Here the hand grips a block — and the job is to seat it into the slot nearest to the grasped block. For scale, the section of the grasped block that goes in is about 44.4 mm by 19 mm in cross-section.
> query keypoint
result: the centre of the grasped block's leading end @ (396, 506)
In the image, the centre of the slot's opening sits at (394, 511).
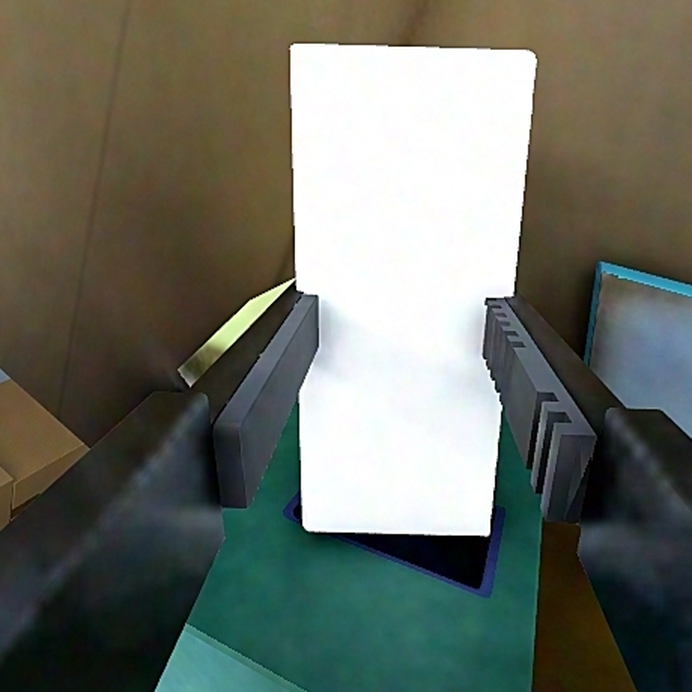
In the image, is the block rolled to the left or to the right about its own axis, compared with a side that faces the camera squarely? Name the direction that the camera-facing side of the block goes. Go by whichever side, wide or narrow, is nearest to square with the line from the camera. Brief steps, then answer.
Across its leading end, its midline runs from (310, 505) to (481, 507)
Square to the camera, that would run from (310, 503) to (481, 509)
So it's rolled about 2° to the right
Answer: Right
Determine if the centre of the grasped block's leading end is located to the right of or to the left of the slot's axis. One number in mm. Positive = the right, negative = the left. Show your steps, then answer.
Leading end at (396, 506), slot at (394, 511)
Gap along the axis ≈ 2.2 mm
Pushed straight in, it lands at (395, 513)
Its miss has a component of 1.3 px to the right
Scale that way ≈ 3.87 px/mm
Offset = 1.3 / 3.87 = 0.3 mm
Answer: +0.3
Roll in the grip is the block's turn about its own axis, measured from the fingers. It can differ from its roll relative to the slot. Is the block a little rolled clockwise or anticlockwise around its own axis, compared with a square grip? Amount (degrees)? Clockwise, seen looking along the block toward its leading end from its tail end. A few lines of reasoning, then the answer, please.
Across its leading end, its midline runs from (310, 505) to (481, 507)
Square in the fingers, that would run from (310, 503) to (481, 509)
So it's rolled about 1° anticlockwise
Answer: Anticlockwise, 1 deg
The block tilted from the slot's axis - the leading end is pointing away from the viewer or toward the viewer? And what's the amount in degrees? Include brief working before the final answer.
If it were straight, the block would be seen about 45° from end-on
It's seen about 49° from end-on
Its tail end leans 49 - 45 = 4° away from the viewer, so its leading end points toward the viewer
Answer: Toward, 4 deg
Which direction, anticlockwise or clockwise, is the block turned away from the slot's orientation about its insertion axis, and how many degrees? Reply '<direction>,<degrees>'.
anticlockwise,22
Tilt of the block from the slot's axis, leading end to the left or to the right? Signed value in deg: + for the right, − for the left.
0
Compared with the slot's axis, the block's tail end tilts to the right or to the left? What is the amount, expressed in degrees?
0 deg
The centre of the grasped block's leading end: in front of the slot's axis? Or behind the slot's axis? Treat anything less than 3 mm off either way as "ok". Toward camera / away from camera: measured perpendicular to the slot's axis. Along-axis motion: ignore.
ok
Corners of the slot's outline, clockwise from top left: (335, 456), (496, 508), (480, 590), (289, 515)
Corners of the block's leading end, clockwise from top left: (316, 479), (474, 482), (490, 538), (302, 536)
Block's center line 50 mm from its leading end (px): (401, 319)
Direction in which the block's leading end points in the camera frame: [-0.02, 0.98, 0.20]
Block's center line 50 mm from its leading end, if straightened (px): (401, 325)
